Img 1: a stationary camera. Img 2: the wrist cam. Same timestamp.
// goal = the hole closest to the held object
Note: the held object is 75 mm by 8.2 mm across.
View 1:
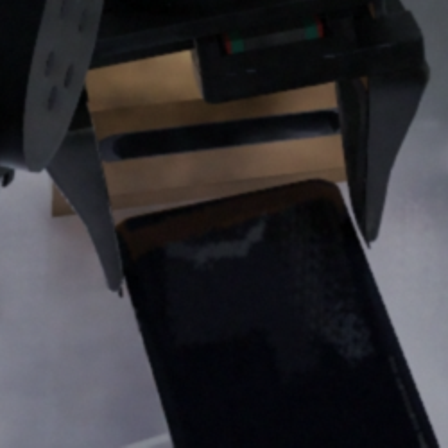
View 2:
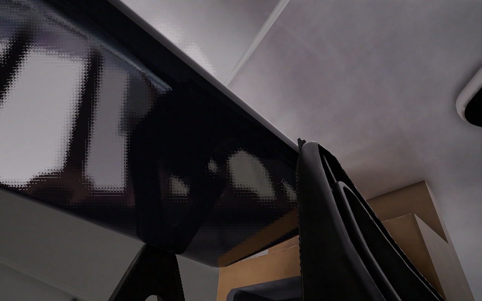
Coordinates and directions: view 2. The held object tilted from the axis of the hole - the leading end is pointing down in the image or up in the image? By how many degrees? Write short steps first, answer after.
Leading end at (277, 239)
50 mm back along its center line: (175, 186)
If it were straight, that would be at (173, 189)
The difference has a component of 2.7 px up in the image
At about 3.24 px/mm, that's 2.7 / 3.24 = 0.8 mm
Its rear end leans asin(0.8 / 50) = 1° that way, so its leading end points down in the image
Answer: 1° down

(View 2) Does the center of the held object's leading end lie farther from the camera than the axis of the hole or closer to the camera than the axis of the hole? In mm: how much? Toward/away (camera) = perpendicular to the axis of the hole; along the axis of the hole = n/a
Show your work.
View 2: leading end at (277, 239), hole at (294, 290)
View 1: leading end at (222, 202), hole at (228, 134)
Let g be the gap along the axis, d the offset away from view 2's camera, and s the offset downward in view 2
s ≈ -15.9 mm
In view 2 it looks 10.6 mm out along the axis: 0.63 g + 0.77 d + 0.08 s = 10.6
In view 1 it looks -9.7 mm across the axis (right is positive): 0.73 d + 0.69 s = -9.7
Solving: g = 16.7 mm, d = 1.7 mm
Answer: 1.7 mm farther

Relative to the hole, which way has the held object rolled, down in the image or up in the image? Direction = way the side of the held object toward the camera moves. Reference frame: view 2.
up
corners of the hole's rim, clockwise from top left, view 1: (111, 136), (343, 108), (343, 132), (112, 160)
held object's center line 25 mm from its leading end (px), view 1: (237, 246)
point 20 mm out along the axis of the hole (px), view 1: (240, 167)
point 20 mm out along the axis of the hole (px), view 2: (261, 278)
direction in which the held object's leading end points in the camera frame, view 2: [0.72, 0.49, 0.50]
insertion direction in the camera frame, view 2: [0.72, 0.48, 0.50]
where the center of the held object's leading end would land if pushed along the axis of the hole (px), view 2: (302, 250)
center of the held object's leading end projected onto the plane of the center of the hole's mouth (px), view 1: (211, 175)
